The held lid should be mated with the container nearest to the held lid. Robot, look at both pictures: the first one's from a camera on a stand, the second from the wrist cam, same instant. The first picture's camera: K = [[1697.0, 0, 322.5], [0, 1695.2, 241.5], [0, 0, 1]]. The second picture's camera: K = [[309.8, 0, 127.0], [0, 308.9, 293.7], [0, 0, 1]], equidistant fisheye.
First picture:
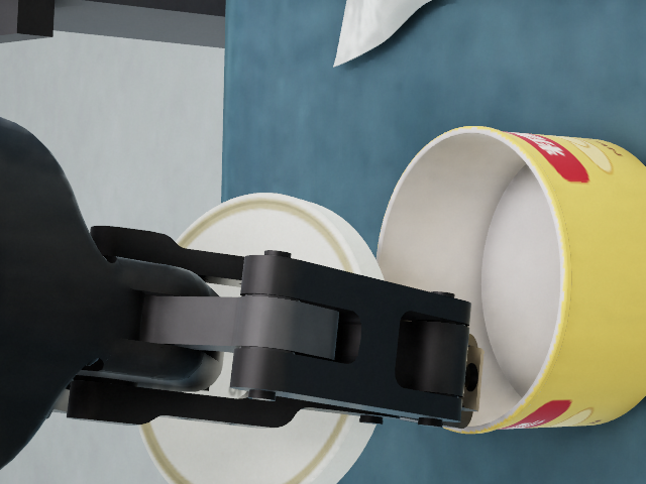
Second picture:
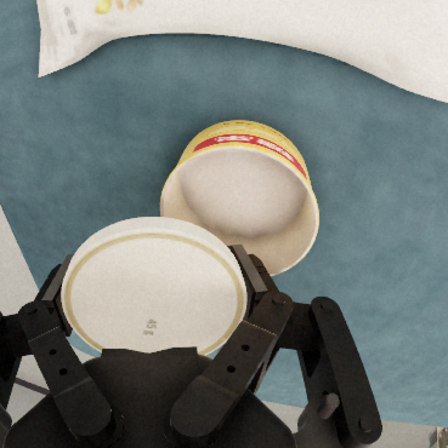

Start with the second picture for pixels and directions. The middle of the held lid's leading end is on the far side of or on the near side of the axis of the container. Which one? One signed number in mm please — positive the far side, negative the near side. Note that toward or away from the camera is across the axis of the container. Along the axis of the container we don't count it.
+23.7
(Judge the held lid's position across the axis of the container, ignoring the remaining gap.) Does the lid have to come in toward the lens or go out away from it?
in
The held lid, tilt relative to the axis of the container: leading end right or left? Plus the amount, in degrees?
14° left
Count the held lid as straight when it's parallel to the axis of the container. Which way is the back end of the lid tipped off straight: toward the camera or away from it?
The back end is tipped toward the camera.
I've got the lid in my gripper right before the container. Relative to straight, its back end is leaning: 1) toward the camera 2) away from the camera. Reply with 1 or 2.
1
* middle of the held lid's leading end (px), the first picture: (267, 355)
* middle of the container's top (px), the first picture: (462, 279)
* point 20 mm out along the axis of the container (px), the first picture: (392, 278)
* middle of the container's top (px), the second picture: (238, 222)
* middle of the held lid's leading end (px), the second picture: (154, 296)
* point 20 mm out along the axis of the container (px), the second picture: (233, 252)
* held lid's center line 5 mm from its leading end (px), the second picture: (153, 305)
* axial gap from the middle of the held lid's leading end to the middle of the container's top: 34.5 mm
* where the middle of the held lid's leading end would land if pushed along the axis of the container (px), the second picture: (174, 244)
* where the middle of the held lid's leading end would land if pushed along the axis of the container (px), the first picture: (386, 354)
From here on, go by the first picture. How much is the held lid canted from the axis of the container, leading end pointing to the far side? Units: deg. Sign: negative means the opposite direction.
+16
